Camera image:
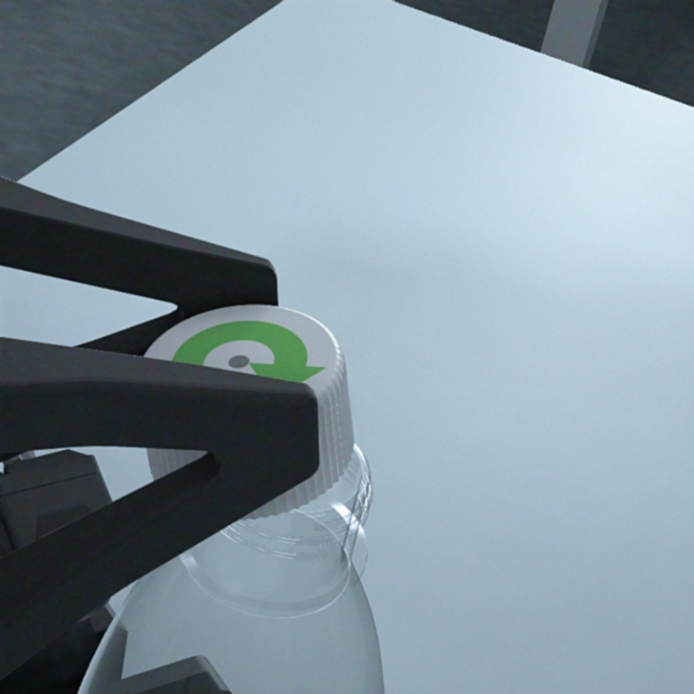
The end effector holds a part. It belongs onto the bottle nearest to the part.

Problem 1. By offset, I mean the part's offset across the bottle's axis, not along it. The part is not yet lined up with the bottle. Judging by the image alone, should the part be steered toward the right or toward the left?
Toward the right
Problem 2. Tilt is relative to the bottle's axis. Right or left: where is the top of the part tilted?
left
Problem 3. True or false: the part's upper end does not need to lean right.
false
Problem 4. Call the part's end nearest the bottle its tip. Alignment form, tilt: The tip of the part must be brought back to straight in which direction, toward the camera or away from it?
The tip must be brought back 4° toward the camera.
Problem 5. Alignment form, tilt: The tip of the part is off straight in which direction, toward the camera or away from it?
The tip is off straight by 4° away from the camera.
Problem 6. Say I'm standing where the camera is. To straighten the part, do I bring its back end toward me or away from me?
Away
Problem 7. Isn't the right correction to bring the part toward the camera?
No
